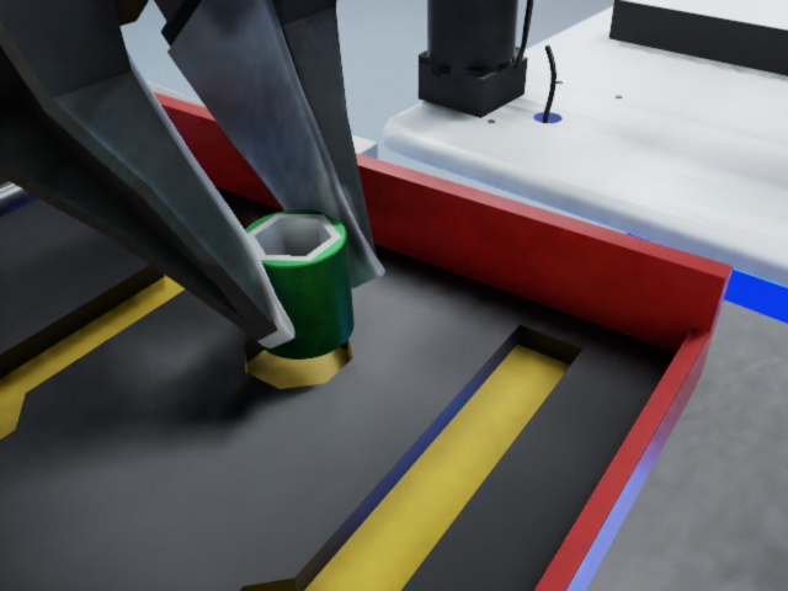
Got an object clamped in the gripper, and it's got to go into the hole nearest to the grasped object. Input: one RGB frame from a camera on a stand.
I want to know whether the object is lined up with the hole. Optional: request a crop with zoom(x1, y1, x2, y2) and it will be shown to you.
zoom(210, 160, 440, 390)
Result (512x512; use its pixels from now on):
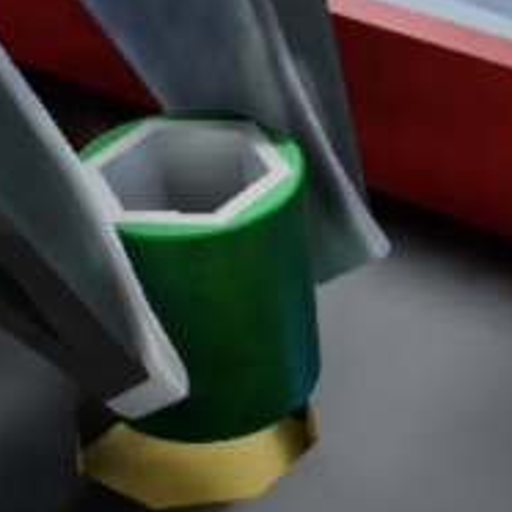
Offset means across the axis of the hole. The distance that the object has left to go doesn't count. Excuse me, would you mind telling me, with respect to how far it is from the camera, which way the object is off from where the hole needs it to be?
Too near the camera
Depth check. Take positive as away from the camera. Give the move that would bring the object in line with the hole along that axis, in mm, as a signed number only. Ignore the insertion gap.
+2.0
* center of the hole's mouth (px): (195, 424)
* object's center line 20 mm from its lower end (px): (188, 205)
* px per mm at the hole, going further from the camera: 6.2
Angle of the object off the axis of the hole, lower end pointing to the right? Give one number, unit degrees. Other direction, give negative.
2
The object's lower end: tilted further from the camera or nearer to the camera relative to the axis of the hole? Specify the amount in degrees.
further, 1°
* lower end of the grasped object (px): (210, 372)
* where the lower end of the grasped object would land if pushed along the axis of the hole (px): (216, 434)
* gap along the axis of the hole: 8.1 mm
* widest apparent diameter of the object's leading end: 222 px
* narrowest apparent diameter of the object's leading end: 136 px
